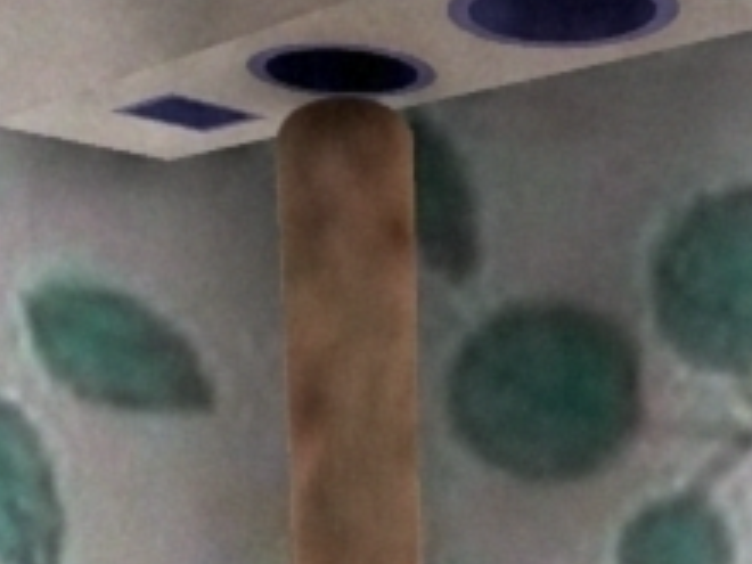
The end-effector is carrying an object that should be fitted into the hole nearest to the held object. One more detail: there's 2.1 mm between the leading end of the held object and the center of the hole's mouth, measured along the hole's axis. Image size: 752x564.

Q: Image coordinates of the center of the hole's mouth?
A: (341, 72)

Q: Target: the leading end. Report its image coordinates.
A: (343, 106)

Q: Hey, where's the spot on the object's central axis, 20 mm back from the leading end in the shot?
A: (348, 284)

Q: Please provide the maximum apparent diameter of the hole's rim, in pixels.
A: 155 px

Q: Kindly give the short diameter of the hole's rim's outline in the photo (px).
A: 44 px

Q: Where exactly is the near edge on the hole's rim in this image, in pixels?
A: (342, 49)

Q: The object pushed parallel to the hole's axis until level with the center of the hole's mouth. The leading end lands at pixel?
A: (343, 85)

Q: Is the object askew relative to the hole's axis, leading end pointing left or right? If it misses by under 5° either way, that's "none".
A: none

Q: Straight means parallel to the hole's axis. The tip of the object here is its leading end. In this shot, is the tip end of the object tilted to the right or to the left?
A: It's tilted to the left.

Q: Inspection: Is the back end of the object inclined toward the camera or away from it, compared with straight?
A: The back end is inclined 8° toward the camera.

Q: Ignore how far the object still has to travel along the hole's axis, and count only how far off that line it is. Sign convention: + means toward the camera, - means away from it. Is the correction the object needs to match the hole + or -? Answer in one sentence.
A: The correction is +.
